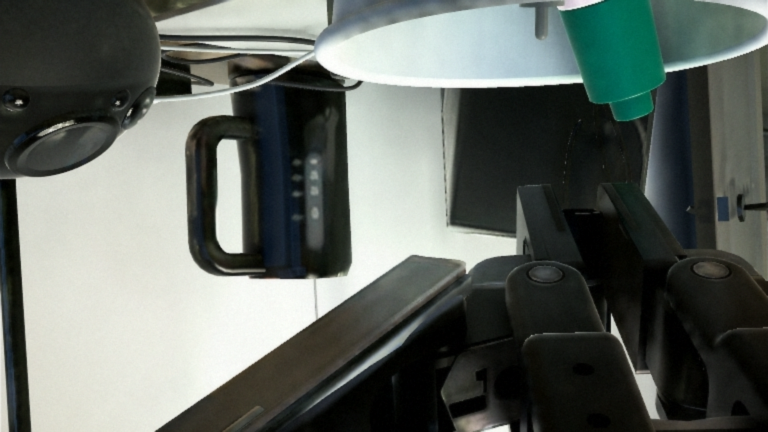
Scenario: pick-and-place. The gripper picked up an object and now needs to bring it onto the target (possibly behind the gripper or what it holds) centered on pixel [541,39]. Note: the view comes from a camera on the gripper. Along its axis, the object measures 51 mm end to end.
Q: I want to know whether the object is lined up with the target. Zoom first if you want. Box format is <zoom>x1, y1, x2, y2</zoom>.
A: <zoom>410, 0, 740, 330</zoom>
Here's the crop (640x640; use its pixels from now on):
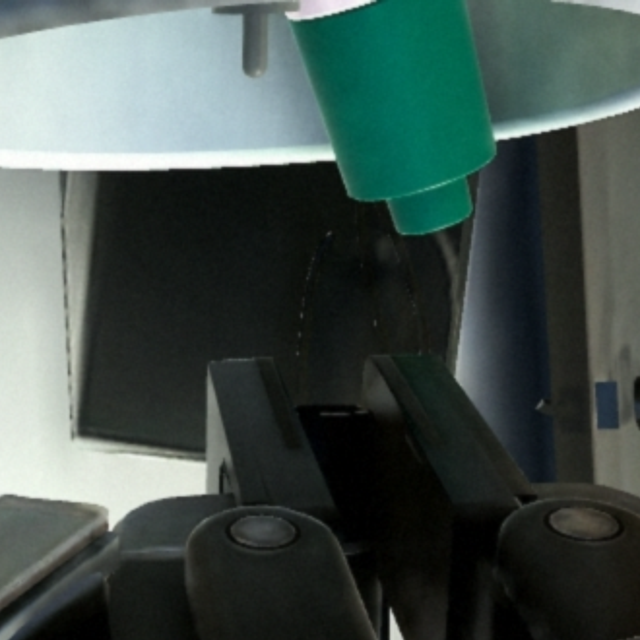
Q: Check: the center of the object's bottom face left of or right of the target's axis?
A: Right
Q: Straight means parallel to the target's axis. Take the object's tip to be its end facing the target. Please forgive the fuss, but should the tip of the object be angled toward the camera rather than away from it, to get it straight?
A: No
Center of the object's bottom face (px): (318, 409)
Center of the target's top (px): (255, 76)
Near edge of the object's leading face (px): (319, 415)
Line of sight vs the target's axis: 79°
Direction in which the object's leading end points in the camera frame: [-0.04, -0.99, -0.09]
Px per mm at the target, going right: 9.8
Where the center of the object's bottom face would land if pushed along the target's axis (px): (303, 72)
